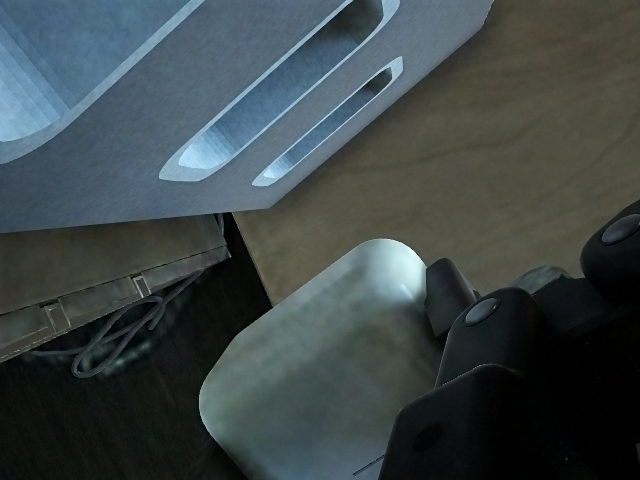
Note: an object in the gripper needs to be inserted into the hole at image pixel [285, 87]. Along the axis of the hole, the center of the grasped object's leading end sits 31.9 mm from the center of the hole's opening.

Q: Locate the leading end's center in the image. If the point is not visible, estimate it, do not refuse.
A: [287, 305]

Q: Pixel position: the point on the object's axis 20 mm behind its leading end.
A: [355, 389]

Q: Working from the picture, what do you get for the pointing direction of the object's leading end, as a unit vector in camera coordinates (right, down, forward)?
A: [-0.62, -0.78, -0.10]

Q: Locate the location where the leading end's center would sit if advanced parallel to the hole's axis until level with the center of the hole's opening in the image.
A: [176, 169]

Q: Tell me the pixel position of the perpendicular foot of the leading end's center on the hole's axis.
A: [393, 218]

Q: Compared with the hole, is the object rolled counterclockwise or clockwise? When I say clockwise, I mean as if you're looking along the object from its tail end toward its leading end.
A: counterclockwise

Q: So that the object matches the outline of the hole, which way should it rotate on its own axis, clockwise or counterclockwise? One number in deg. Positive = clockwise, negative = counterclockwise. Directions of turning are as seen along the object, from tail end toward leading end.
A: 8

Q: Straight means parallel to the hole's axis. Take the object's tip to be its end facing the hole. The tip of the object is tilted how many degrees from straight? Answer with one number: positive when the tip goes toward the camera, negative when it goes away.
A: +8°

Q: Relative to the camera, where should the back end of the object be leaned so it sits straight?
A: Toward the camera

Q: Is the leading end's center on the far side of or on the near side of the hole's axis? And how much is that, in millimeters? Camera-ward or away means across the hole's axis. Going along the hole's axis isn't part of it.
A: 4.5 mm to the near side

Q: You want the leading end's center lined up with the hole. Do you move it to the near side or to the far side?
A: far side

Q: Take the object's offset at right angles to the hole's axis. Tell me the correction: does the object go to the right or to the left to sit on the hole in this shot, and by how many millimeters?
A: To the right, 25.3 millimeters

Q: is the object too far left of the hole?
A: yes

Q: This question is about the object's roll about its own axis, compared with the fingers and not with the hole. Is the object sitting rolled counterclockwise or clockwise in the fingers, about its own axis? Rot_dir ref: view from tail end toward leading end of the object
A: counterclockwise
